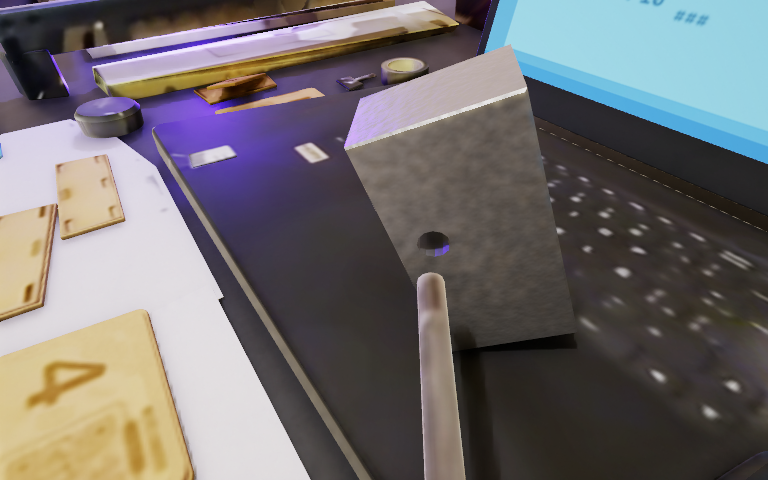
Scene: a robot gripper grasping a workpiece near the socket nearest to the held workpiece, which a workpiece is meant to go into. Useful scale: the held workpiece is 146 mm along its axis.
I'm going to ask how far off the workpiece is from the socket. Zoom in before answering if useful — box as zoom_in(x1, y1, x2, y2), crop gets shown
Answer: zoom_in(310, 170, 530, 390)
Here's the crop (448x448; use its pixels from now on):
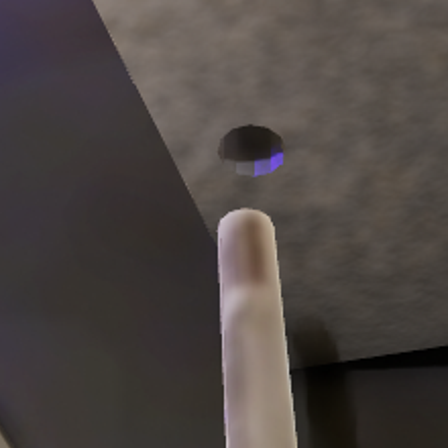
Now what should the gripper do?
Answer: Swing the workpiece's tail end 4° left, pivoting on its leading end. Then push it straight in.
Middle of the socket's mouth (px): (251,151)
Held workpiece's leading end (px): (245,228)
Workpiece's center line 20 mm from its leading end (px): (253,342)
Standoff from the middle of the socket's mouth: 16.8 mm
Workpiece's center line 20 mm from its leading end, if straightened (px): (242,342)
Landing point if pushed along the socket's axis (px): (247,151)
